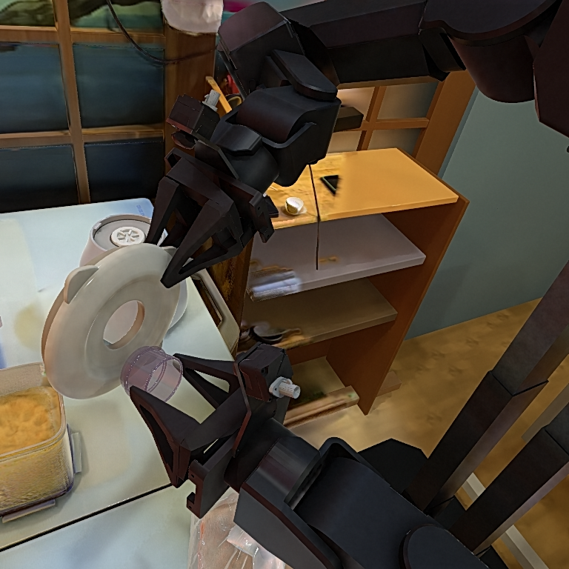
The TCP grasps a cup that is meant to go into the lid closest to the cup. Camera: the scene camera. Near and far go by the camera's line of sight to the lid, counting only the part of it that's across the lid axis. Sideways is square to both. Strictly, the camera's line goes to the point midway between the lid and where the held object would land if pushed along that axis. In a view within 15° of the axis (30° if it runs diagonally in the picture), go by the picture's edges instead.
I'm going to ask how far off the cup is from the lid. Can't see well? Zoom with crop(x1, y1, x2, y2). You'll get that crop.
crop(20, 250, 270, 500)
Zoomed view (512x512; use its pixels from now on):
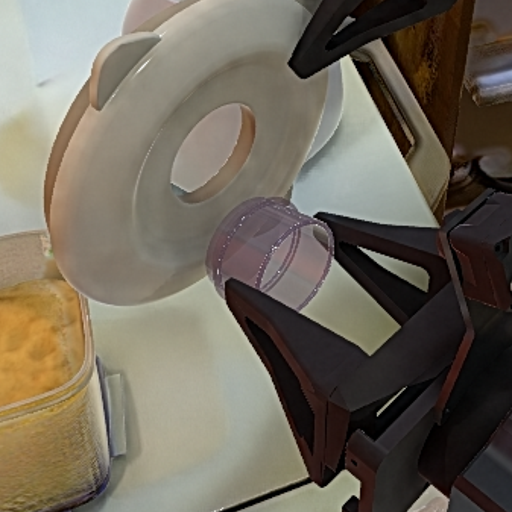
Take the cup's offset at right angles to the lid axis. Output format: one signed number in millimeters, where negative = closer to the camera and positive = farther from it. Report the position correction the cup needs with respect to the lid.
-26.0
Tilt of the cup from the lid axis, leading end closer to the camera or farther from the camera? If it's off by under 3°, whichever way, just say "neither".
farther
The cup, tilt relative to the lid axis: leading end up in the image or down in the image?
down
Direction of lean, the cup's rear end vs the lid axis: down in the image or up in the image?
up
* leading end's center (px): [244, 242]
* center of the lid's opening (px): [226, 160]
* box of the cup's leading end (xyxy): [205, 196, 280, 288]
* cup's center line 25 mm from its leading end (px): [289, 266]
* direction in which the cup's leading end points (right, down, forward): [-0.85, -0.31, 0.44]
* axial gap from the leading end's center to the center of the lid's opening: 13.1 mm
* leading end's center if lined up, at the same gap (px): [251, 175]
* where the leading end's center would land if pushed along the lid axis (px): [220, 227]
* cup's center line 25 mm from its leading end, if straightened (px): [291, 272]
